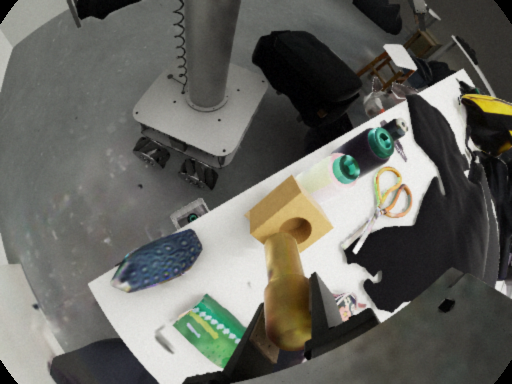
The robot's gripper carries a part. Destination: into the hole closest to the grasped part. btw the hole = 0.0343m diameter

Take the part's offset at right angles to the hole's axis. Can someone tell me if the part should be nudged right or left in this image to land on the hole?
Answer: It should be nudged right.
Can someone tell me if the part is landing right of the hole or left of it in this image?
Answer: It's landing left of it.
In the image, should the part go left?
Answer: No
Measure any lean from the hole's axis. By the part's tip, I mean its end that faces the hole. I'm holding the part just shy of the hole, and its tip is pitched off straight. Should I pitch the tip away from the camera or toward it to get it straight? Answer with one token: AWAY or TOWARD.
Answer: TOWARD
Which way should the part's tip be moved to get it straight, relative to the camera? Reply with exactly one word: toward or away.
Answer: toward
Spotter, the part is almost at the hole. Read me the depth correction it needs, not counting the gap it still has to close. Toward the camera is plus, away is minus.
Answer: +8 mm
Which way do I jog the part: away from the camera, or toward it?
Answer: toward
